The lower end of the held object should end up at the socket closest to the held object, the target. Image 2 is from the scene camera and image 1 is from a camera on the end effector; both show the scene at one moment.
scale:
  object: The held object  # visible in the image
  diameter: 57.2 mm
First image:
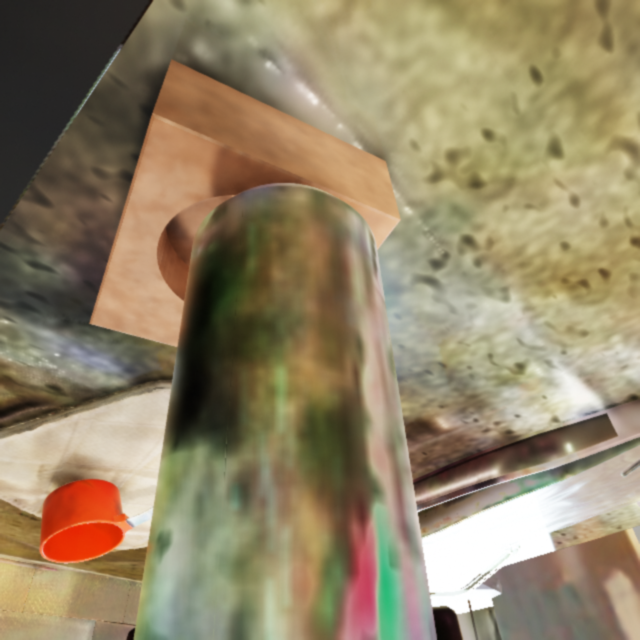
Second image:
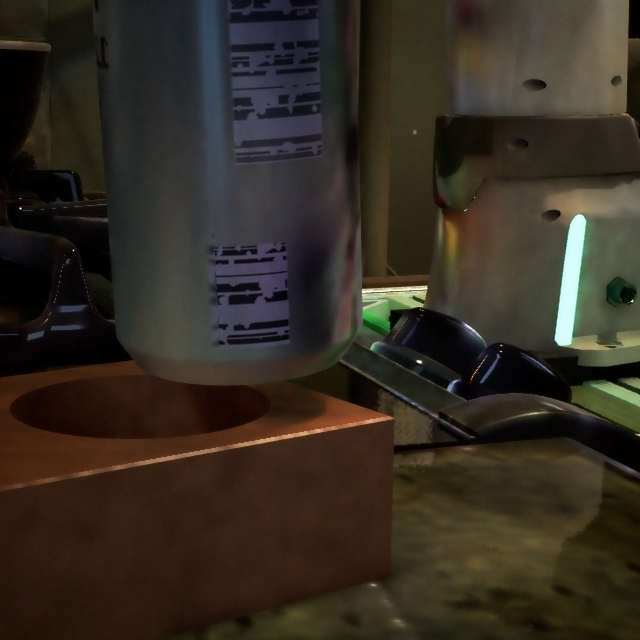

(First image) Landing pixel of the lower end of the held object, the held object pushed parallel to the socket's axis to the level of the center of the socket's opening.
(285, 224)
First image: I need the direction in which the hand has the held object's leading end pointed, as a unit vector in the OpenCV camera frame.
[-0.04, -0.80, 0.60]
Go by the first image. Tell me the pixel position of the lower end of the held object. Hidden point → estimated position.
(285, 244)
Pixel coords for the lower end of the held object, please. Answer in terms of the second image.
(241, 354)
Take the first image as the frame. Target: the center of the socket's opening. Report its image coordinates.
(242, 265)
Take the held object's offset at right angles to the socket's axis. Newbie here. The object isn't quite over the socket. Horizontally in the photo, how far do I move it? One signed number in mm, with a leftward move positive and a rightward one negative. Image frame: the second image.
+23 mm
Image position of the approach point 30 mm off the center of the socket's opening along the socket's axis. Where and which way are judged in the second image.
(140, 274)
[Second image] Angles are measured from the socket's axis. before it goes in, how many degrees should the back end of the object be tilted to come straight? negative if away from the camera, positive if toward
-4°
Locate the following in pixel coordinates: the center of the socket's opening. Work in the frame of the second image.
(142, 403)
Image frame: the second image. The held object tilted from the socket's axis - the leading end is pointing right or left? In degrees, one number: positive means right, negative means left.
+3
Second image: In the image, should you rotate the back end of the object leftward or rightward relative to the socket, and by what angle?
Rightward, 3°
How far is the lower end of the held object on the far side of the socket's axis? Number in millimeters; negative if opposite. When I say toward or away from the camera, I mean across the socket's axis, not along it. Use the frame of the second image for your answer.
+6
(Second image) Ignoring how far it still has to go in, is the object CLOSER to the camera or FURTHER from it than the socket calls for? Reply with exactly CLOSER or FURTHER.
FURTHER
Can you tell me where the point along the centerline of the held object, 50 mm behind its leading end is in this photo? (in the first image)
(286, 378)
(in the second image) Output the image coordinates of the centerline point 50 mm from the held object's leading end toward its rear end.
(231, 140)
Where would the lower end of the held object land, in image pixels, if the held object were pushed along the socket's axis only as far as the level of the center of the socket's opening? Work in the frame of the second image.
(241, 396)
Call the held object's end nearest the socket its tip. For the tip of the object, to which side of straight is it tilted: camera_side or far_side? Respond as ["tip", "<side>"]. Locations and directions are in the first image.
["tip", "camera_side"]
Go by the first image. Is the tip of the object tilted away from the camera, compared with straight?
No
